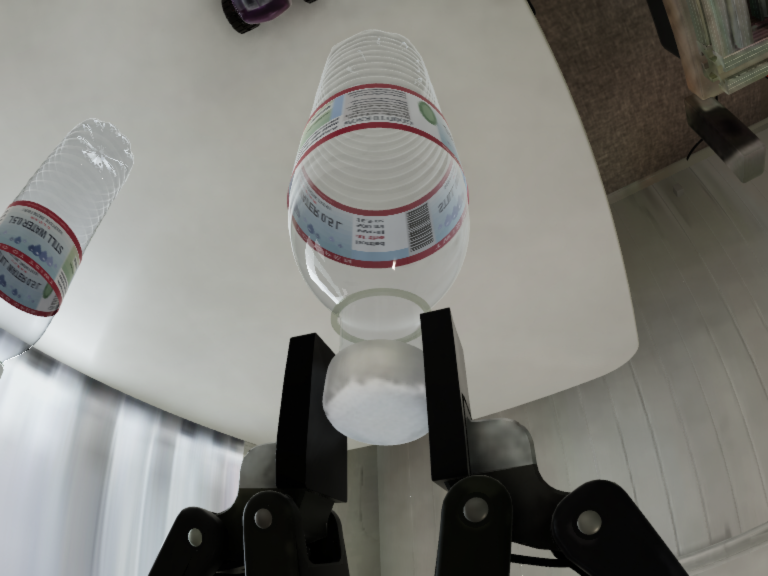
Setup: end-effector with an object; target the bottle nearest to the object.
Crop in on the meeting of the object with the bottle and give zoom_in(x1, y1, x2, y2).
zoom_in(240, 270, 430, 460)
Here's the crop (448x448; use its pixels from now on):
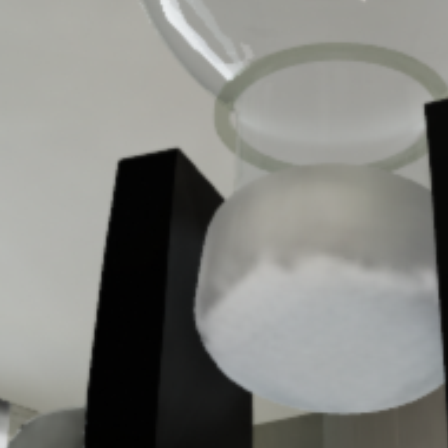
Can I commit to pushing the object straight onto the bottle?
Not yet. Tilt the object's back end 4.7° right and 16.4° farther from the camera, pivoting on its leading end. Then push it straight on.
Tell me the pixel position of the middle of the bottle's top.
[336, 198]
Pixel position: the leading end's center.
[339, 258]
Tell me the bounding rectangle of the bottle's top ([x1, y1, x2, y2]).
[233, 144, 438, 243]
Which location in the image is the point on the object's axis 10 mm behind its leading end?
[333, 333]
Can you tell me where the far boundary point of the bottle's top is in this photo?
[338, 243]
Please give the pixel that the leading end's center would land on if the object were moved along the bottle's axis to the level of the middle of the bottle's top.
[337, 198]
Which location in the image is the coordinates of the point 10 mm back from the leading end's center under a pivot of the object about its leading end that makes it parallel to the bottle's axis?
[342, 346]
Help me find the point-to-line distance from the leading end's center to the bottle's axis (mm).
0.1 mm
